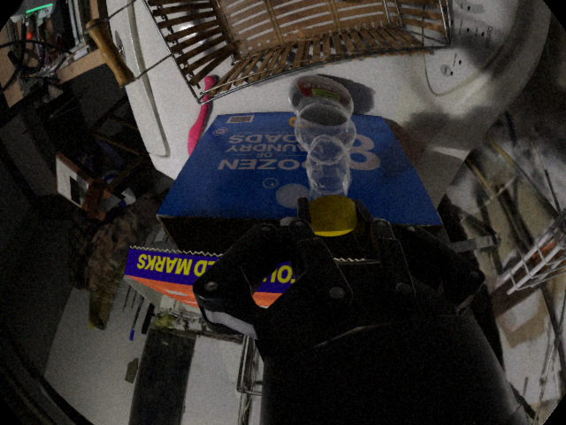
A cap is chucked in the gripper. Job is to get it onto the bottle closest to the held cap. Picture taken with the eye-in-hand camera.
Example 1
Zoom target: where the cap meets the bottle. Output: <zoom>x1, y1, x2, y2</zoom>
<zoom>270, 140, 370, 240</zoom>
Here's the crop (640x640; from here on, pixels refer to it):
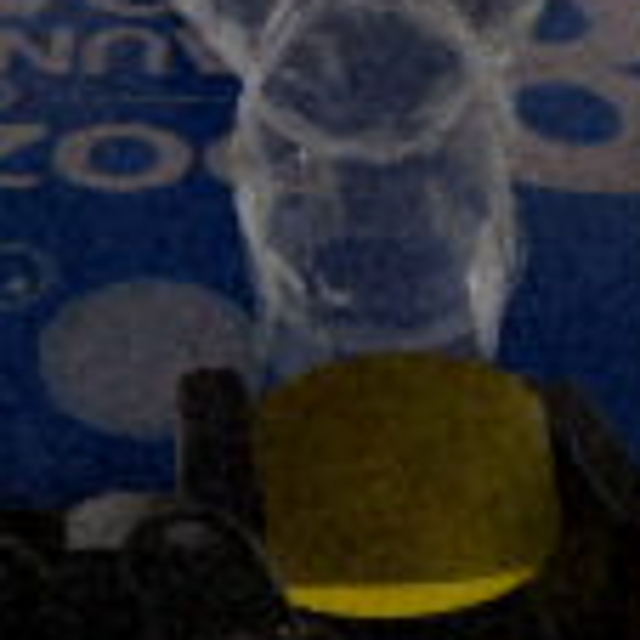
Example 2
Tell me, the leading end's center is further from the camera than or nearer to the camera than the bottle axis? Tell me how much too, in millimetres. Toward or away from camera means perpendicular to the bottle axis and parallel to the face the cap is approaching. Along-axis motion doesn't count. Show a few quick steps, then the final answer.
Leading end at (389,433), bottle at (381,323)
Gap along the axis ≈ 15.0 mm
Pushed straight on, it lands at (381,342)
Its miss has a component of 18.7 px further from the camera
Scale that way ≈ 6.26 px/mm
Offset = 18.7 / 6.26 = 3.0 mm
=> further, 3.0 mm
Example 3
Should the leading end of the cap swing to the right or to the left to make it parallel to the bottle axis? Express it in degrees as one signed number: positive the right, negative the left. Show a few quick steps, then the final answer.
Leading end at (389,433)
10 mm back along its center line: (397,513)
If it were straight, that would be at (394,501)
The difference has a component of 2.2 px to the right
At about 9.25 px/mm, that's 2.2 / 9.25 = 0.2 mm
Its back end leans asin(0.2 / 10) = 1° that way, so its leading end points to the left
=> +1
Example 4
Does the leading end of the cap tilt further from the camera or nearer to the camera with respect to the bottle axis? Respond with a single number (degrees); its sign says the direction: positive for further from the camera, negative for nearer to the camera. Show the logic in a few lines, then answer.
Leading end at (389,433)
10 mm back along its center line: (397,513)
If it were straight, that would be at (394,501)
The difference has a component of 14.5 px further from the camera
At about 6.08 px/mm, that's 14.5 / 6.08 = 2.4 mm
Its back end leans asin(2.4 / 10) = 14° that way, so its leading end points nearer to the camera
=> -14
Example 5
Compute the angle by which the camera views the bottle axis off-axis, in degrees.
42°
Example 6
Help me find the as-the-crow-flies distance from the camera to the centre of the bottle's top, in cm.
17.5 cm
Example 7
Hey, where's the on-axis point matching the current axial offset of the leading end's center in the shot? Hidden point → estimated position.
(389,414)
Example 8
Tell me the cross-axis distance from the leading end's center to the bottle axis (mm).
3.0 mm
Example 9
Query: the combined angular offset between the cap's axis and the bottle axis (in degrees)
14°
